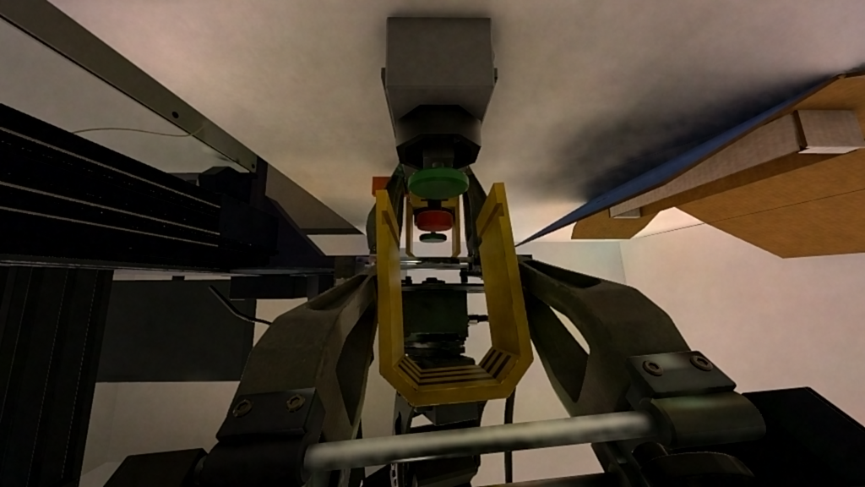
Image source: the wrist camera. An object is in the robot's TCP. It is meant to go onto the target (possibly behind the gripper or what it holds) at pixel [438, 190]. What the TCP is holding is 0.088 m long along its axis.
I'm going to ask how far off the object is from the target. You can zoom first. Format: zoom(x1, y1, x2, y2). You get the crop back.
zoom(280, 127, 640, 487)
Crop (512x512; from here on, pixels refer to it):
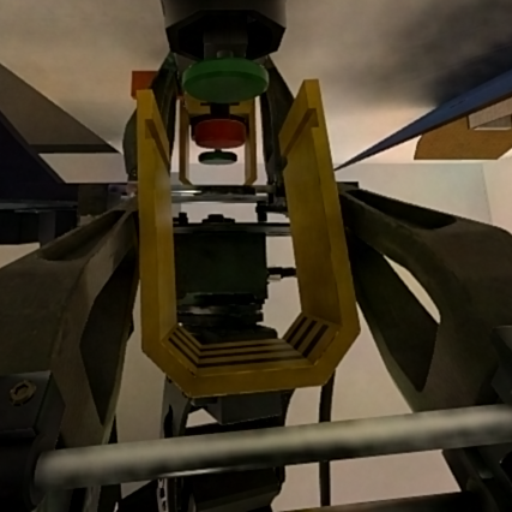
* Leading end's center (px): (225, 115)
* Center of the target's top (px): (225, 91)
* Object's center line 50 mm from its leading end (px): (237, 248)
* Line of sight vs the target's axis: 71°
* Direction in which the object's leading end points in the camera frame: [-0.08, -0.96, 0.28]
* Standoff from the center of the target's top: 8.5 mm
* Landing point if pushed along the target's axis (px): (225, 94)
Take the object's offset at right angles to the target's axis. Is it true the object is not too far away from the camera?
No
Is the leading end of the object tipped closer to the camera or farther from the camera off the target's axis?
Farther
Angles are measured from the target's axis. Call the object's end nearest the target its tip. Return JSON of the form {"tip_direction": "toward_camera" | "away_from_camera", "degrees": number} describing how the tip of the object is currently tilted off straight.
{"tip_direction": "away_from_camera", "degrees": 8}
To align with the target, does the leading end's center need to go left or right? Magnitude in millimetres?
0.0 mm
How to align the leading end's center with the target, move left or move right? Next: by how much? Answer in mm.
0.0 mm
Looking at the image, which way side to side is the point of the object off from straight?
Left
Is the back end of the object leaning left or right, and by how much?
Right, 4°
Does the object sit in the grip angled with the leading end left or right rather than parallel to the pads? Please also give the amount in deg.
Right, 1°
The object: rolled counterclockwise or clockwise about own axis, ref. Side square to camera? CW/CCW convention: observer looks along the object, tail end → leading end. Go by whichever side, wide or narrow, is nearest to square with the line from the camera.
Clockwise
